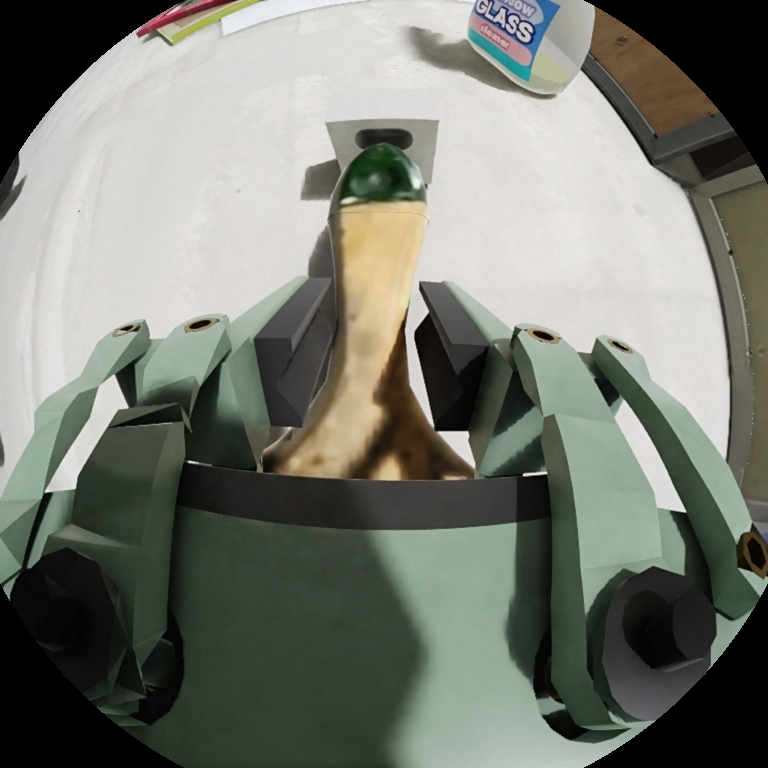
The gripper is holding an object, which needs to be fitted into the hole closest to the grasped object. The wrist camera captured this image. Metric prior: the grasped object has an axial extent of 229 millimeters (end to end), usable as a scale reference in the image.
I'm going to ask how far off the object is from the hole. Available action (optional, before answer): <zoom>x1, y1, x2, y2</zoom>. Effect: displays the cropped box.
<zoom>290, 60, 530, 300</zoom>
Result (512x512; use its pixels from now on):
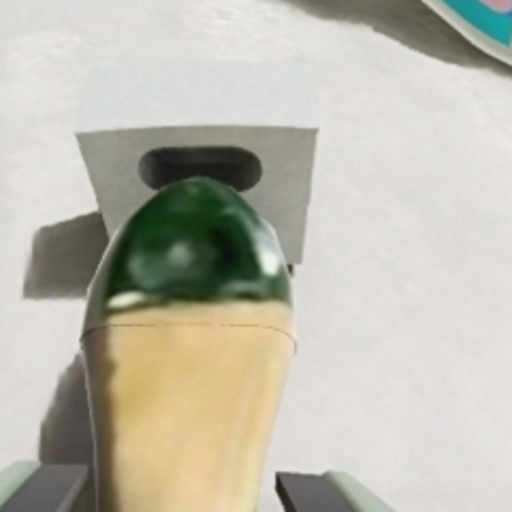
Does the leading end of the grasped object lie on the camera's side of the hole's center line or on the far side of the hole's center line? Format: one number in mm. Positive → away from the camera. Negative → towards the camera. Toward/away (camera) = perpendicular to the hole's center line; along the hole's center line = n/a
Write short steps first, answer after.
Leading end at (199,182), hole at (199,170)
Gap along the axis ≈ 6.6 mm
Pushed straight in, it lands at (201,162)
Its miss has a component of 8.3 px towards the camera
Scale that way ≈ 3.14 px/mm
Offset = 8.3 / 3.14 = 2.6 mm
Answer: -2.6
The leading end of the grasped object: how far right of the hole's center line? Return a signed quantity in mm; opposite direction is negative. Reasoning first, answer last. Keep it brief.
Leading end at (199,182), hole at (199,170)
Gap along the axis ≈ 6.6 mm
Pushed straight in, it lands at (201,162)
Its miss has a component of 1.0 px right
Scale that way ≈ 4.91 px/mm
Offset = 1.0 / 4.91 = 0.2 mm
Answer: 0.2
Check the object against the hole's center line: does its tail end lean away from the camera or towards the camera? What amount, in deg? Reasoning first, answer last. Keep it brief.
If it were straight, the object would be seen about 46° from end-on
It's seen about 45° from end-on
Its tail end leans 46 - 45 = 1° towards the camera, so its leading end points away from the camera
Answer: Towards, 1°
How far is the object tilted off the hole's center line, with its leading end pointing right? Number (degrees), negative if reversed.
0
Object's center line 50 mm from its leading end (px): (184,388)
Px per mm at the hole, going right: 4.9
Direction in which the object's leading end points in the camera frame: [0.05, -1.00, -0.01]
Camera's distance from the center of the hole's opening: 14.7 cm
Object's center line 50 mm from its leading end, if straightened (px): (185,390)
